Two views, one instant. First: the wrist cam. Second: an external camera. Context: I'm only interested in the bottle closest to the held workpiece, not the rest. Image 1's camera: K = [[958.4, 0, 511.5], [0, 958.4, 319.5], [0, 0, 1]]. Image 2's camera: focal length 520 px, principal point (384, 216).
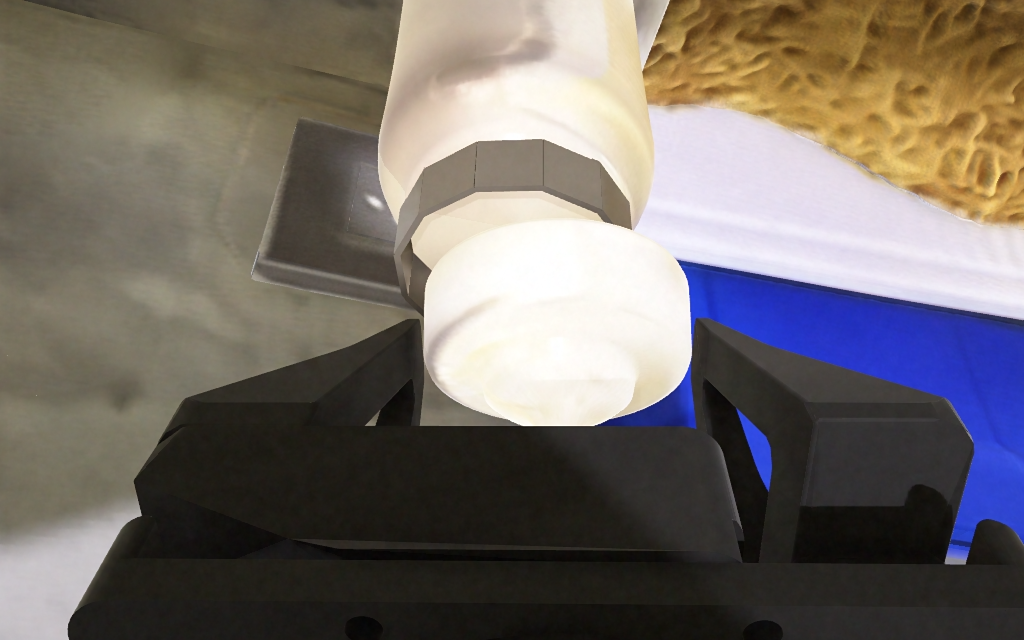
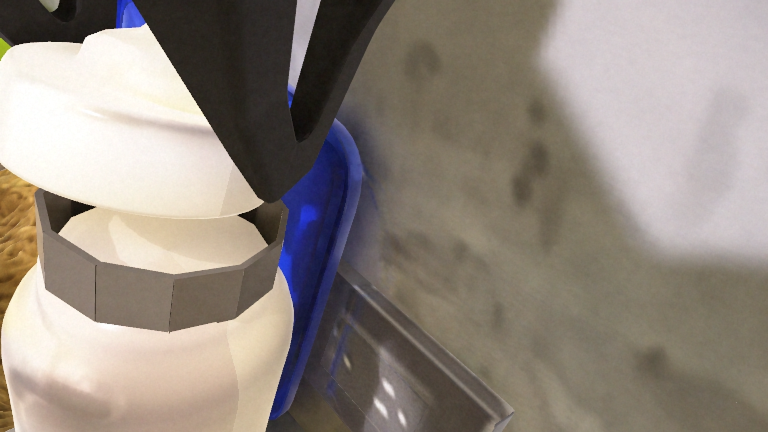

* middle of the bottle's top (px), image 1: (514, 275)
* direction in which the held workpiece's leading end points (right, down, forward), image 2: [-0.36, 0.88, 0.32]
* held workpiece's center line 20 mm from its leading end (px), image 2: (167, 72)
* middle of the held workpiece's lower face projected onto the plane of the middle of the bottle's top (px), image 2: (145, 183)
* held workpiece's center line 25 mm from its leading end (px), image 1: (558, 408)
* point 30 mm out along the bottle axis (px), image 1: (511, 392)
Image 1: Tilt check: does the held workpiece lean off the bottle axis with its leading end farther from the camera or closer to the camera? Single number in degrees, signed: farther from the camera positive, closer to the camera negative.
-11
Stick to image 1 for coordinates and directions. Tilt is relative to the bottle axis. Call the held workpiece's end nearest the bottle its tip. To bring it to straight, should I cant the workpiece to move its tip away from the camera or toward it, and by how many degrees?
Tip away from the camera, 11°
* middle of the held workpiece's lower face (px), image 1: (556, 295)
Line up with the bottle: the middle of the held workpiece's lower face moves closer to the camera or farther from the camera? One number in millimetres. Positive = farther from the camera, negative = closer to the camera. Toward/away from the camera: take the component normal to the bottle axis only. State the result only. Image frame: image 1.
-0.2
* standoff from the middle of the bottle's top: 5.5 mm
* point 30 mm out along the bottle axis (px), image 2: (187, 67)
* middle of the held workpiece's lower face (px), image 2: (146, 161)
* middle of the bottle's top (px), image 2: (173, 201)
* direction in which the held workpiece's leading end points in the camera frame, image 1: [0.01, -0.88, 0.48]
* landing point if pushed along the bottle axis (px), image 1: (556, 275)
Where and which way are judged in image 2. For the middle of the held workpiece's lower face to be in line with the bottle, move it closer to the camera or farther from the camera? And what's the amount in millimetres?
closer, 6.4 mm
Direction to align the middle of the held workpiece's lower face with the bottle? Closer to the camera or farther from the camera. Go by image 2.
closer
